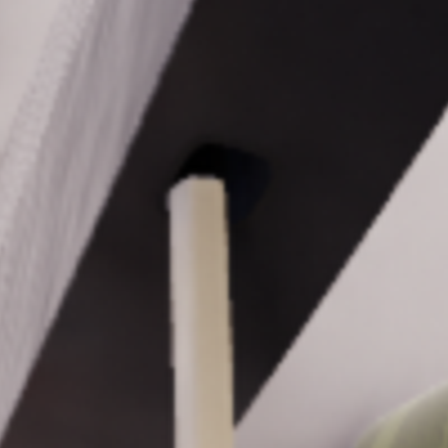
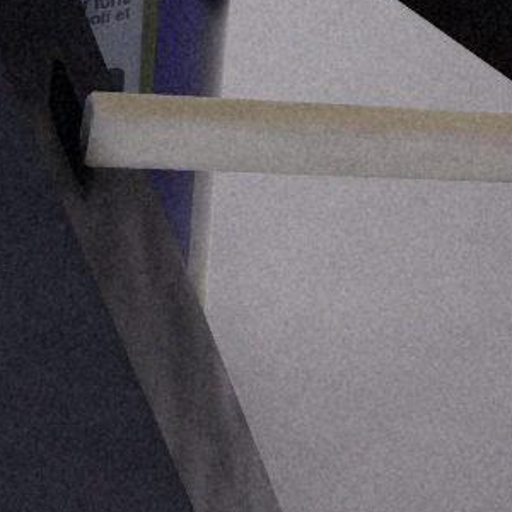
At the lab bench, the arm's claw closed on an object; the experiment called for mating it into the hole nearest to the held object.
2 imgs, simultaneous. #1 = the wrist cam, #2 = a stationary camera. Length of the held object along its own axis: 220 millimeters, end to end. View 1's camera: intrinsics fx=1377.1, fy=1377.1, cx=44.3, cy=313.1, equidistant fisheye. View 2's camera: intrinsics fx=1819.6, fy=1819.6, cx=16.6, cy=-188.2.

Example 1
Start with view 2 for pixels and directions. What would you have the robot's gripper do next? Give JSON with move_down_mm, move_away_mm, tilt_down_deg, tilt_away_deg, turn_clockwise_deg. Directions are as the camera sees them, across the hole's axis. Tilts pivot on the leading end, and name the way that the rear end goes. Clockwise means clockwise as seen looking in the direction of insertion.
{"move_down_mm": -0.8, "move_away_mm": 2.7, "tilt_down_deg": -13, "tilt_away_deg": -26, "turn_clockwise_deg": 0}
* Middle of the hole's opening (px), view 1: (220, 185)
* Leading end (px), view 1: (196, 185)
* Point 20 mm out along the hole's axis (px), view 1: (225, 371)
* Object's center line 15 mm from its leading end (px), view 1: (201, 360)
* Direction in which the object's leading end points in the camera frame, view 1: [-0.01, -0.98, 0.18]
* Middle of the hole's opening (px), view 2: (69, 121)
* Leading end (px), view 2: (85, 128)
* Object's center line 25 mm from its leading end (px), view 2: (398, 143)
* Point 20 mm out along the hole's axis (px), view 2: (320, 71)
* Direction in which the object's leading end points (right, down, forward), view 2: [-0.99, -0.07, -0.14]
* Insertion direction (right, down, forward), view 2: [-0.94, 0.23, 0.25]
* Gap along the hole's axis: 1.8 mm
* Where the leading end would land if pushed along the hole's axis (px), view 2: (62, 133)
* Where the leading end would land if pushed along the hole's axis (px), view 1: (196, 170)

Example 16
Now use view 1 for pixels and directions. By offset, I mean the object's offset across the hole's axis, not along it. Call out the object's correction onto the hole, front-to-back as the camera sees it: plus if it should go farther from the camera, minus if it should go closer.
+1.9 mm

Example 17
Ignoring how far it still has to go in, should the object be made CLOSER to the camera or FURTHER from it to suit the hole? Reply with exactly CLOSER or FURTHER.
FURTHER
